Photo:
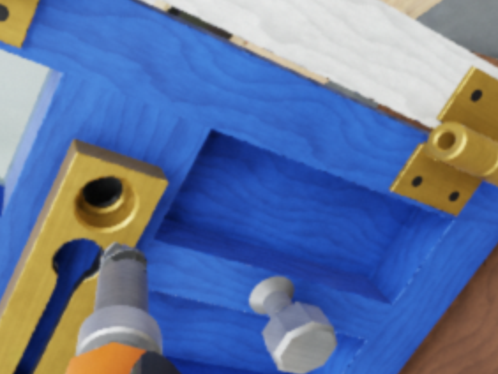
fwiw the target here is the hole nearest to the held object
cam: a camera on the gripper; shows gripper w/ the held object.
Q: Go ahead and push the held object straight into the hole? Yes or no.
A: No. Swing the held object's tail end 11 degrees to the right and 5 degrees away from the viewer, pivoting on its leading end. Shift the held object 2.6 mm toward the viewer. Then push it straight in.
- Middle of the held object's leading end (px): (124, 247)
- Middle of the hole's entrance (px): (106, 204)
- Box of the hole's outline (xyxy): [76, 177, 135, 229]
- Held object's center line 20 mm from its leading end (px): (122, 299)
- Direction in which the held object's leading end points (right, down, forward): [-0.01, -0.34, 0.94]
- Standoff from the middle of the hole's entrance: 18.4 mm
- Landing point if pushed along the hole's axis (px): (113, 209)
